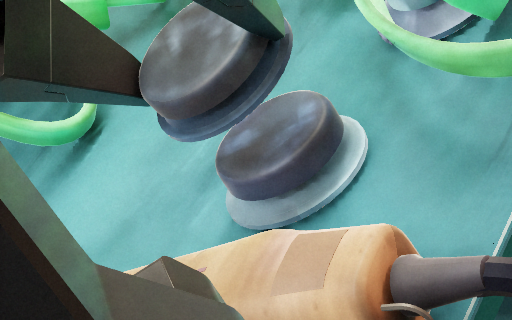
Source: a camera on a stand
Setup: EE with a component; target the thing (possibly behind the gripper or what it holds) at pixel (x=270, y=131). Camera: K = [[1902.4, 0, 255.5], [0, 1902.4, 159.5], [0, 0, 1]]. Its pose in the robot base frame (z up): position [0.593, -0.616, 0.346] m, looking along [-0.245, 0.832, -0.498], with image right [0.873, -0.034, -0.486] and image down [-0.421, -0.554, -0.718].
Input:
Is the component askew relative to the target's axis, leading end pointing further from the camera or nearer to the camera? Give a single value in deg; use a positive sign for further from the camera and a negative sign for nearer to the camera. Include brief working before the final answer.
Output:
If it were straight, the component would be seen about 63° from end-on
It's seen about 59° from end-on
Its top leans 63 - 59 = 4° nearer to the camera, so its leading end points further from the camera
Answer: 4
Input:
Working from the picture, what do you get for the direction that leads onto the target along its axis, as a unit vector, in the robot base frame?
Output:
[0.00, 0.00, -1.00]
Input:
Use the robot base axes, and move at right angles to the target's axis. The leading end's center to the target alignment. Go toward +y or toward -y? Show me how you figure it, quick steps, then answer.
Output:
Move to the right ≈ 2.0 mm, along [0.96, 0.27, 0.00]
Move further from the camera ≈ 4.0 mm, along [-0.27, 0.96, 0.00]
y: 2.0 × 0.27 + 4.0 × 0.96 = 4.4 mm
Answer: +y
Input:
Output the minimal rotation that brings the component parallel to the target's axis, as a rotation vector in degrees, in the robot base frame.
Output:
[-7, 7, 0]
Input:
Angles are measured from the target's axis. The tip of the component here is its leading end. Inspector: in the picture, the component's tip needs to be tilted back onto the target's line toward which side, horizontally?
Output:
Left
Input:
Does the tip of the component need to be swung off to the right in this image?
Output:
No.
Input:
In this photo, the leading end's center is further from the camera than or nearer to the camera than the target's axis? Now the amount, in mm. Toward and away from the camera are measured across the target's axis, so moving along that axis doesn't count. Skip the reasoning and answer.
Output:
nearer, 4.0 mm
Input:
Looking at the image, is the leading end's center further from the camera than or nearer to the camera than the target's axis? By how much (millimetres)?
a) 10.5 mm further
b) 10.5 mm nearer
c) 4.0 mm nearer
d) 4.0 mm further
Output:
c
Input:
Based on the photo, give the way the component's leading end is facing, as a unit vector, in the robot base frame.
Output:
[0.13, 0.11, -0.99]
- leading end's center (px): (226, 77)
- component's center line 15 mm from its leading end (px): (200, 49)
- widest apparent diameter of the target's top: 129 px
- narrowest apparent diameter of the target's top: 63 px
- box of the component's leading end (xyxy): [161, 13, 294, 143]
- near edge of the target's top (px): (288, 159)
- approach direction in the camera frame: [0.49, 0.72, 0.50]
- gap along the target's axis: 29.1 mm
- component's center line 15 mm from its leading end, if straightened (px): (204, 44)
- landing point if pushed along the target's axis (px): (268, 139)
